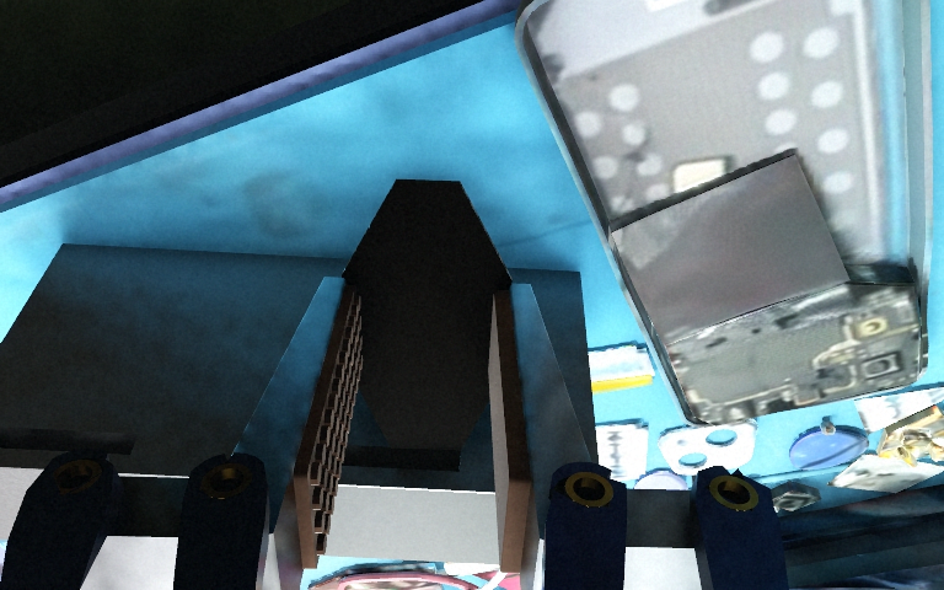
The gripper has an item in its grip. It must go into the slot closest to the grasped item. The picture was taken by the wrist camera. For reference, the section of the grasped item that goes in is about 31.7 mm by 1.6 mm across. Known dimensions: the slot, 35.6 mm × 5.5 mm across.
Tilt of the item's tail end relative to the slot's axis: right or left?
Right
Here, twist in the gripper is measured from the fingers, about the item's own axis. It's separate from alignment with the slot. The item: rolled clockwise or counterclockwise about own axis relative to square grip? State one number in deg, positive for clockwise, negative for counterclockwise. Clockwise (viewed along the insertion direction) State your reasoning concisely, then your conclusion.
Across its leading end, its midline runs from (388, 445) to (463, 447)
Square in the fingers, that would run from (388, 446) to (463, 447)
So it's rolled about 1° clockwise
Answer: +1
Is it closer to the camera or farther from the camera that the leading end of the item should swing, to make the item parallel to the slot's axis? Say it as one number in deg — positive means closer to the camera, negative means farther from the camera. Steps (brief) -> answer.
If it were straight, the item would be seen about 31° from end-on
It's seen about 49° from end-on
Its tail end leans 49 - 31 = 18° farther from the camera, so its leading end points closer to the camera
Answer: -18
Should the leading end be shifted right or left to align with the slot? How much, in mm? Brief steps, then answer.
Leading end at (426, 446), slot at (383, 457)
Gap along the axis ≈ 4.2 mm
Pushed straight in, it lands at (426, 456)
Its miss has a component of 42.4 px right
Scale that way ≈ 4.31 px/mm
Offset = 42.4 / 4.31 = 9.8 mm
Answer: Left, 9.8 mm
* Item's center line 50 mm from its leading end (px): (427, 249)
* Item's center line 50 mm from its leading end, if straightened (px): (425, 299)
